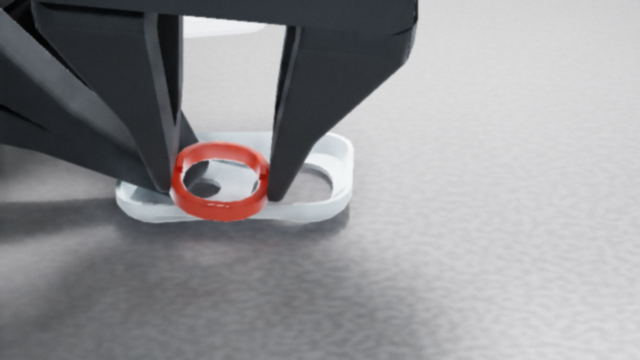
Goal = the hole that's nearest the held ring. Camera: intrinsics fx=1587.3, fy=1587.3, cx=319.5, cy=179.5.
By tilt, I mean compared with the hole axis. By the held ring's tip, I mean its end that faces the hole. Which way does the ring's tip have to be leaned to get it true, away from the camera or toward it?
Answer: Toward
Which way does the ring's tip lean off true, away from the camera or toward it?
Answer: Away
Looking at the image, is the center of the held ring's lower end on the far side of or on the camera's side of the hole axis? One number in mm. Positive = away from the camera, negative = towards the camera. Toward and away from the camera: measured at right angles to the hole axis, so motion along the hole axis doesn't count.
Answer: -14
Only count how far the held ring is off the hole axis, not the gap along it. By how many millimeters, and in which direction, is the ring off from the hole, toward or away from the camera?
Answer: 14 mm toward the camera
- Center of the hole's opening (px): x=236, y=168
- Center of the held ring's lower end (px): x=220, y=187
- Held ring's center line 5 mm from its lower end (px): x=221, y=168
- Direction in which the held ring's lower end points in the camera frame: [-0.10, 0.85, 0.51]
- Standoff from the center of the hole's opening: 3 mm
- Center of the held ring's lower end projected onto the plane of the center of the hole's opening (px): x=221, y=199
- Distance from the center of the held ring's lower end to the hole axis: 15 mm
